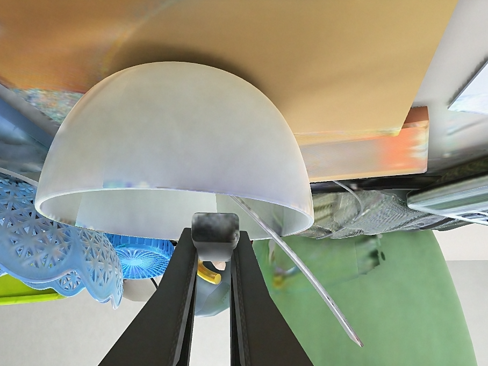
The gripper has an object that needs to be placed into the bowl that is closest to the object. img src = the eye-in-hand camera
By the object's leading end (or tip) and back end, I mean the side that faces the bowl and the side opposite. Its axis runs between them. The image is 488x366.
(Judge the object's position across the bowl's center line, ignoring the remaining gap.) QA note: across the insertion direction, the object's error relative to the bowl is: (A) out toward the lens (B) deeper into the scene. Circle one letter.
A
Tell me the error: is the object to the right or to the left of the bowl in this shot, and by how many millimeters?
To the right, 13.4 millimeters
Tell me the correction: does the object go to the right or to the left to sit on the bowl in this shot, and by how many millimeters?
To the left, 13.4 millimeters
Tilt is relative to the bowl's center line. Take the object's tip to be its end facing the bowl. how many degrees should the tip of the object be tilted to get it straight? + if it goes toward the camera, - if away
+2.3°
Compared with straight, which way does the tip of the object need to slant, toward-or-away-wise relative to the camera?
Toward the camera
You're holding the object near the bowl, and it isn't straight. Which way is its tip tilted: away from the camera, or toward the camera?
away
